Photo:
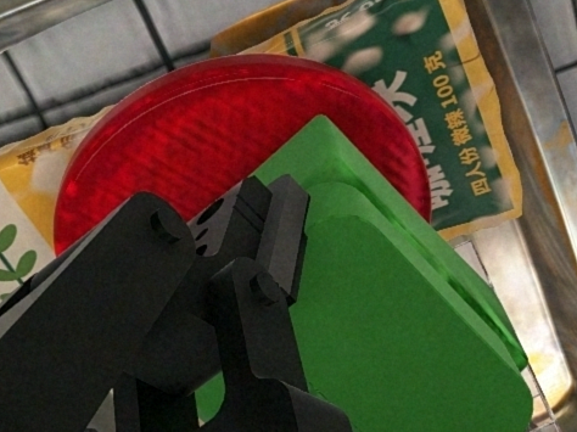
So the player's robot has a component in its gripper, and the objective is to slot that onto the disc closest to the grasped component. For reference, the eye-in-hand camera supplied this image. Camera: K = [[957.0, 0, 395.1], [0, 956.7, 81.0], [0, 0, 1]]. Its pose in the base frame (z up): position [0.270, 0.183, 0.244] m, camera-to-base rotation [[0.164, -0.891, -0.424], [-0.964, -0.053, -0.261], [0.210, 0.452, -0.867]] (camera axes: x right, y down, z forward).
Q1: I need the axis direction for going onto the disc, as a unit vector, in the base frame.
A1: [0.00, 0.00, -1.00]

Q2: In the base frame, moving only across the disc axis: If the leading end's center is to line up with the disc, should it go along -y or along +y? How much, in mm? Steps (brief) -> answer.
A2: Move right ≈ -13.2 mm, along [0.24, -0.97, 0.00]
Move farther from the camera ≈ 1.2 mm, along [-0.97, -0.24, 0.00]
y: -13.2 × -0.97 + 1.2 × -0.24 = 12.5 mm
=> 12.5 mm +y

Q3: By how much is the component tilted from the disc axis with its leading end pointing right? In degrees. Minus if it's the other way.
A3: +1

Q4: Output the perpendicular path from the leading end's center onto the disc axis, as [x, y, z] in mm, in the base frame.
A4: [-4.4, 12.5, 0.0]

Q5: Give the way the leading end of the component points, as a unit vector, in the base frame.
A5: [-0.25, -0.08, -0.97]

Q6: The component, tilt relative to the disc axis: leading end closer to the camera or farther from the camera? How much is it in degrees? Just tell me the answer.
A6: 15° farther

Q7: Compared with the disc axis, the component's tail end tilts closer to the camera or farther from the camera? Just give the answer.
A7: closer
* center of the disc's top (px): (249, 238)
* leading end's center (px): (313, 292)
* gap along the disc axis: 27.6 mm
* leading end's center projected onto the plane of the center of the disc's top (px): (298, 224)
